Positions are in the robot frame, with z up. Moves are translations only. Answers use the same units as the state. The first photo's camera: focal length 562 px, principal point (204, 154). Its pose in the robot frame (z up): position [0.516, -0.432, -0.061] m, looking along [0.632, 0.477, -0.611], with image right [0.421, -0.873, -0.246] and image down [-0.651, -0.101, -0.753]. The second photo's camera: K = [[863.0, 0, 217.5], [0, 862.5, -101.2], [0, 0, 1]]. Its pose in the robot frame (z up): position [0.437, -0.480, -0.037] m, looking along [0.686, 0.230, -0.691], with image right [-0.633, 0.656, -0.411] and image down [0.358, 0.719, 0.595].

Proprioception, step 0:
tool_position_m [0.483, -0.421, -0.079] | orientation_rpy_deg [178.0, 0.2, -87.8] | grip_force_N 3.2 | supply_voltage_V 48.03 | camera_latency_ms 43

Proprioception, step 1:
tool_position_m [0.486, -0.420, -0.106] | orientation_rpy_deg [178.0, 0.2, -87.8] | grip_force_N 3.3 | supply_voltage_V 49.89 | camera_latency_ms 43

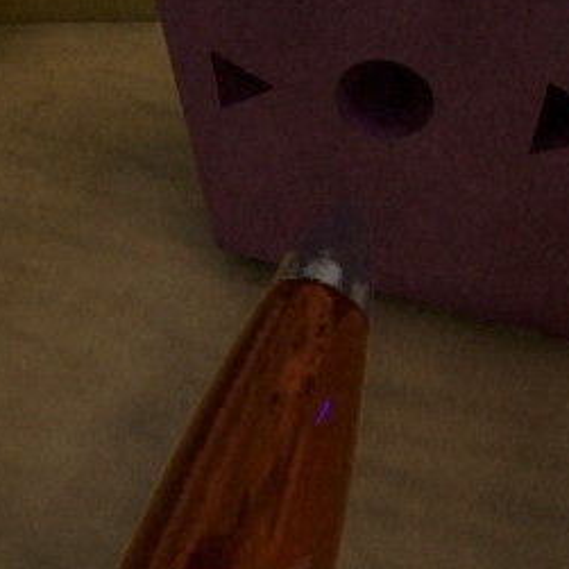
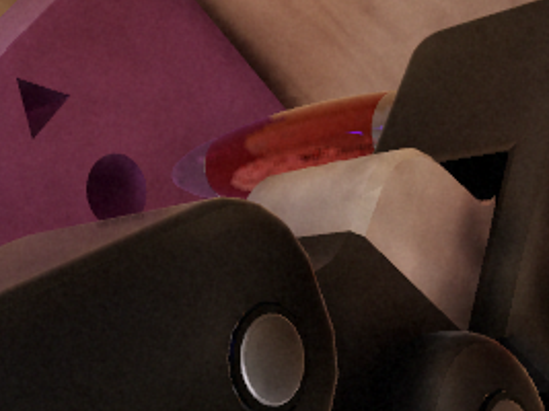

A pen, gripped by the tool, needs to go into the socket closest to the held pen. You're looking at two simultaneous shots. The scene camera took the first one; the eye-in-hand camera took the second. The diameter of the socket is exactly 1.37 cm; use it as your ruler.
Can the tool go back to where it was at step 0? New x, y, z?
[0.483, -0.421, -0.079]
